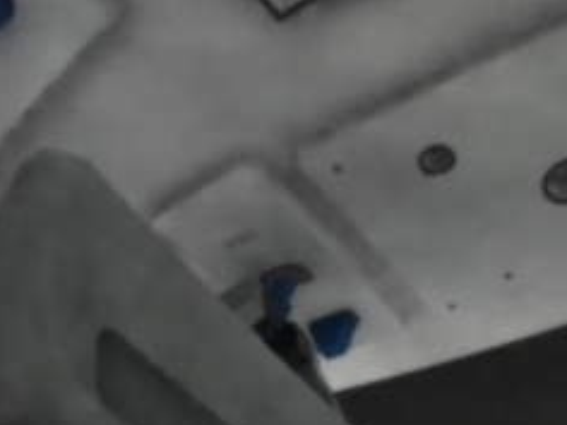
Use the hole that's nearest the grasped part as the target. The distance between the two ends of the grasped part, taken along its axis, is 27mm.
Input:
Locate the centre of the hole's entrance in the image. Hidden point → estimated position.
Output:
(284, 278)
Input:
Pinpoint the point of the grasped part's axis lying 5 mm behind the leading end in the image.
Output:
(274, 295)
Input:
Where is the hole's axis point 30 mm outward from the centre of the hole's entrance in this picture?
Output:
(276, 340)
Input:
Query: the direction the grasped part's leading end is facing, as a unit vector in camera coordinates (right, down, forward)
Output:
[0.33, -0.73, 0.60]
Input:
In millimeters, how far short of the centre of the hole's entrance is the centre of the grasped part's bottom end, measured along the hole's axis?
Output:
3 mm
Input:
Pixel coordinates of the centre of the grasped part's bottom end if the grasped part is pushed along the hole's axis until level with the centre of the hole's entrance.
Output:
(279, 281)
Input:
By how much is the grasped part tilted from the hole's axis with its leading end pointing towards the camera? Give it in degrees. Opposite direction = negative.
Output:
+1.6
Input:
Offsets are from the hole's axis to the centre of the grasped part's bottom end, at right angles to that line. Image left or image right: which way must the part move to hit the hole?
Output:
Image right
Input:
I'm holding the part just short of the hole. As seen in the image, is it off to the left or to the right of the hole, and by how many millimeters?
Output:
To the left, 2 mm
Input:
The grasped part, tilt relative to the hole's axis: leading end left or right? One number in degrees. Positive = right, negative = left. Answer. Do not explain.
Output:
+14.2
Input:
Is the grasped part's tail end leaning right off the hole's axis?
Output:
no
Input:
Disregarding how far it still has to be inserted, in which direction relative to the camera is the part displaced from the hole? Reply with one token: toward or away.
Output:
away
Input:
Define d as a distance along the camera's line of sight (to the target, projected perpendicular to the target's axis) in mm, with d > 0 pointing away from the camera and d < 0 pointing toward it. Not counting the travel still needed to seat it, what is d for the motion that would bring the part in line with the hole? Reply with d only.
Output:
-3
